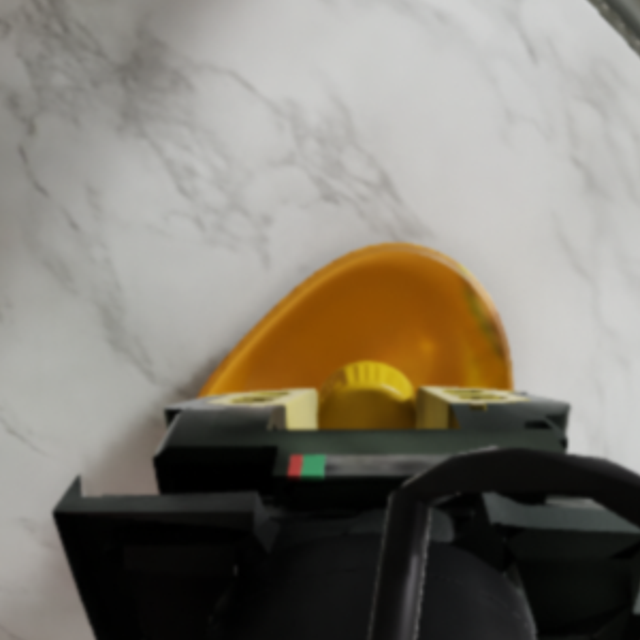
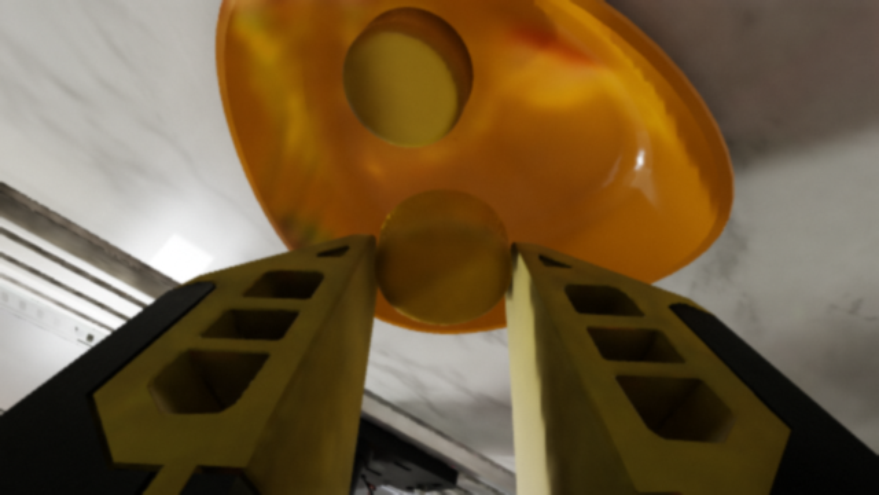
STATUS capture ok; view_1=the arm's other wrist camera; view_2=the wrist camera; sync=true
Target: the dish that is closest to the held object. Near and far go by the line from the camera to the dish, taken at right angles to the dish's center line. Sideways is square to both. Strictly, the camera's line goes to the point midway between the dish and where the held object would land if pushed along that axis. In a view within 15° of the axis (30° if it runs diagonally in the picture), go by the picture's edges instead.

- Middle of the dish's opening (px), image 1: (365, 419)
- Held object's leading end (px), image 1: (366, 403)
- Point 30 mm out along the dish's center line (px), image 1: (385, 463)
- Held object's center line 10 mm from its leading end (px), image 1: (366, 422)
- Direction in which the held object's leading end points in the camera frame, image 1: [0.02, -0.61, 0.79]
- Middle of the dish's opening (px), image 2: (447, 202)
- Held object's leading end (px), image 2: (443, 246)
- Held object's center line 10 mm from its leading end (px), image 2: (442, 272)
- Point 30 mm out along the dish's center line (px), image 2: (413, 305)
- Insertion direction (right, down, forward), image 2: [0.22, -0.69, 0.69]
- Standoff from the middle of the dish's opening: 6 mm
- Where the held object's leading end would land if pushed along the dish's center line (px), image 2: (448, 229)
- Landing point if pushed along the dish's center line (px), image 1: (363, 395)

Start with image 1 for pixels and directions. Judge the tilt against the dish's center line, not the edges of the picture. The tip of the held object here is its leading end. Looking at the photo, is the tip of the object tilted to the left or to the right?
To the right.

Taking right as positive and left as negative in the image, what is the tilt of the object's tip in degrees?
14°

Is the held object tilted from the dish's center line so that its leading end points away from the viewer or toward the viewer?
Toward

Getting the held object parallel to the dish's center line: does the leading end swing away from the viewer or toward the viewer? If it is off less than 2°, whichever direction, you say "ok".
Away

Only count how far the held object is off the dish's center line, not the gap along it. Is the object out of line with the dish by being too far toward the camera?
Yes

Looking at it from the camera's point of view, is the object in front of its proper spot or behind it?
front
